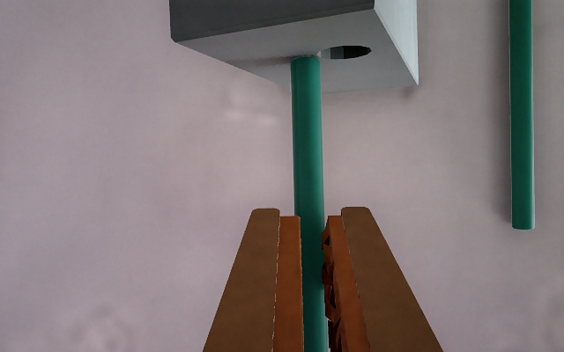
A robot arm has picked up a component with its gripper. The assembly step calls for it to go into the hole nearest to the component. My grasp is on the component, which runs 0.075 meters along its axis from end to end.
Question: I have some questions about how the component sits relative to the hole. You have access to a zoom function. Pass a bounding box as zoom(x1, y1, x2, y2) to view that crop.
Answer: zoom(210, 0, 420, 210)
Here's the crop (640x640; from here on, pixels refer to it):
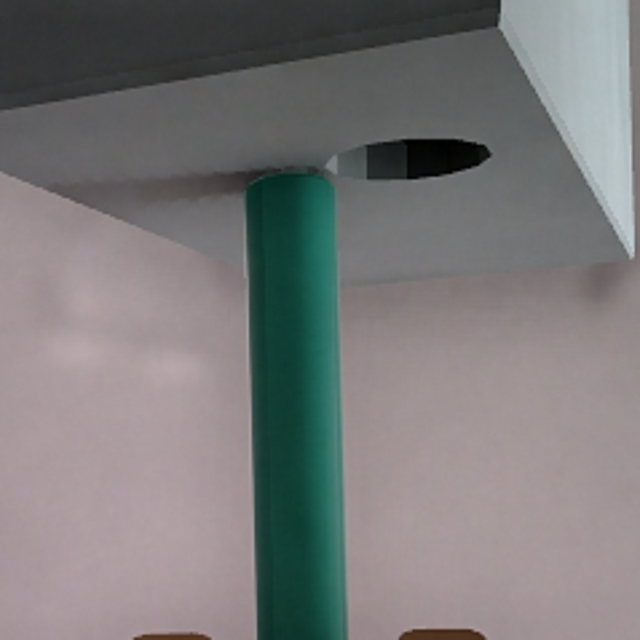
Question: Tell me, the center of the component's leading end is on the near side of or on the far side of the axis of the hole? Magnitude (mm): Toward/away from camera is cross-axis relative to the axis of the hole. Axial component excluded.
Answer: Far side, 2 mm
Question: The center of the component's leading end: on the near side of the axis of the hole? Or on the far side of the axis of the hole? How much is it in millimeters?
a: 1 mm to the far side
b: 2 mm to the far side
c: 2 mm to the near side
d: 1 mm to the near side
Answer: b
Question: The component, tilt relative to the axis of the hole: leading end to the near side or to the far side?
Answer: Far side
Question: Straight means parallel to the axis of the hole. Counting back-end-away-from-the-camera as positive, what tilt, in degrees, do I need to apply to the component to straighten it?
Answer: 4 degrees
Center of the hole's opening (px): x=407, y=160
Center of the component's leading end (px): x=289, y=184
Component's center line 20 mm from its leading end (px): x=299, y=553
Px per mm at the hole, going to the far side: 4.9
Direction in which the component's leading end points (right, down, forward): [-0.03, -1.00, 0.03]
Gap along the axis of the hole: 0 mm
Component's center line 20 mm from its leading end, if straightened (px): x=301, y=552
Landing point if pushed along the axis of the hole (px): x=289, y=176
